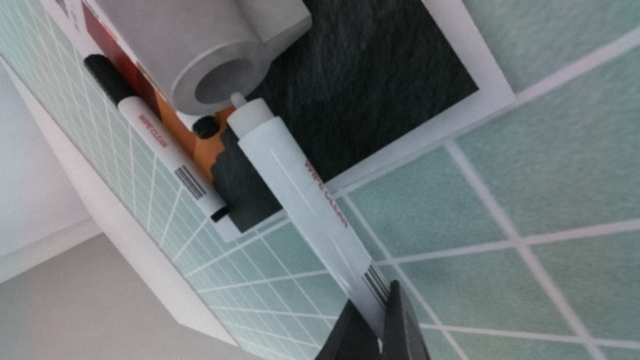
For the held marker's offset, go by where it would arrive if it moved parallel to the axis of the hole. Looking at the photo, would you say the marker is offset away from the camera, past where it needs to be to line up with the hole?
Yes

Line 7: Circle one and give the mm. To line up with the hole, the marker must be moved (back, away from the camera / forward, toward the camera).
Forward, toward the camera, 3.4 mm

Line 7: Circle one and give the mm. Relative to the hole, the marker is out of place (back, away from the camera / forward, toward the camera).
Back, away from the camera, 3.4 mm

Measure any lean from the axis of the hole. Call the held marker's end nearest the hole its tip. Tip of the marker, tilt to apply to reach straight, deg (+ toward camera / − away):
-7°

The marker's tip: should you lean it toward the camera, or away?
away
